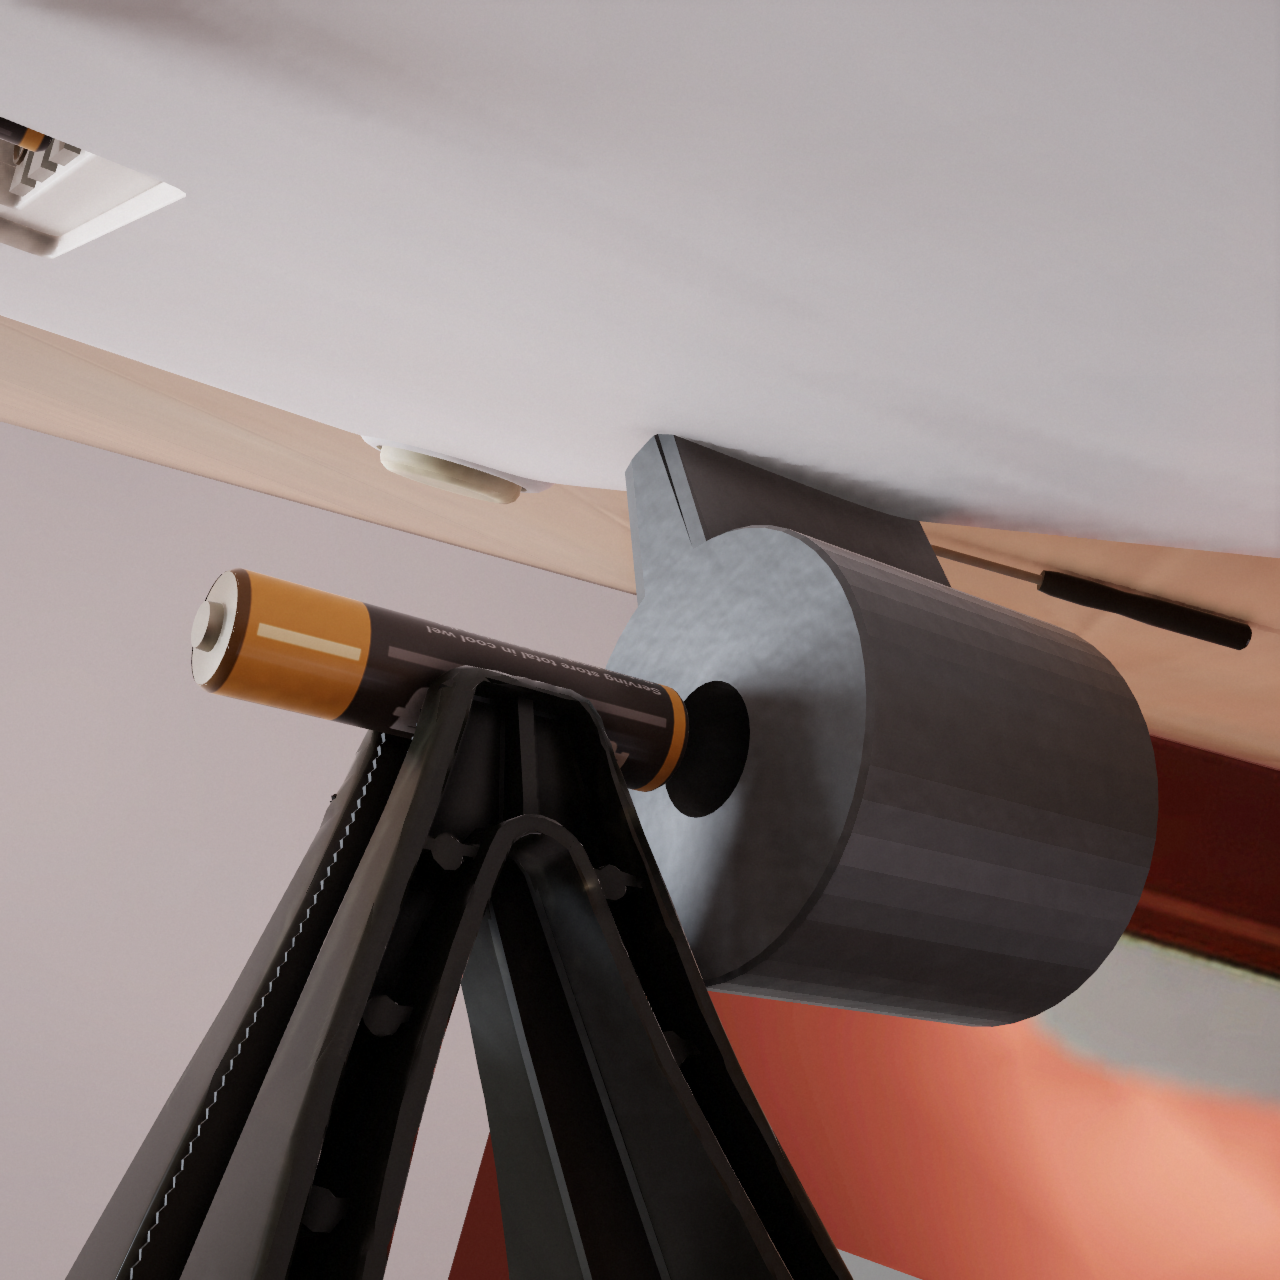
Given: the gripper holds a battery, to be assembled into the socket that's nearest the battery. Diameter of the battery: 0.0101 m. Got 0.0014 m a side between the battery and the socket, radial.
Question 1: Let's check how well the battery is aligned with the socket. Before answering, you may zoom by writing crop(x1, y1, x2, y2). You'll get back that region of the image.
crop(300, 460, 860, 1020)
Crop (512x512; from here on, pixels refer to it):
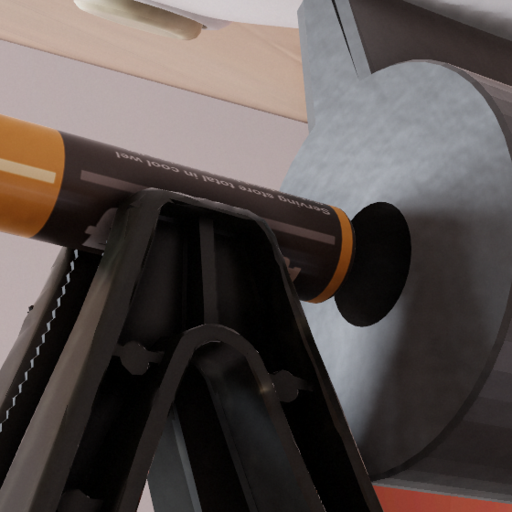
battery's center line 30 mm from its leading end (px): (65, 189)
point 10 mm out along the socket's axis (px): (290, 244)

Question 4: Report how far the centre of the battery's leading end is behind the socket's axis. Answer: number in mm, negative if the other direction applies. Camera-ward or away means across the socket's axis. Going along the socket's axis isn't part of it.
3.2

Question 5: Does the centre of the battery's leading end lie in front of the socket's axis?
no
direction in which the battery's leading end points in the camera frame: [0.81, 0.24, 0.54]

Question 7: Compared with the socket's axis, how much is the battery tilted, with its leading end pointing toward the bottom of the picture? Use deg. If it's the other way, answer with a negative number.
0
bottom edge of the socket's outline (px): (355, 326)
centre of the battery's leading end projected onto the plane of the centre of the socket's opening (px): (352, 261)
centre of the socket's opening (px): (370, 263)
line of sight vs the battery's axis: 56 deg
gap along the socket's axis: 2.9 mm
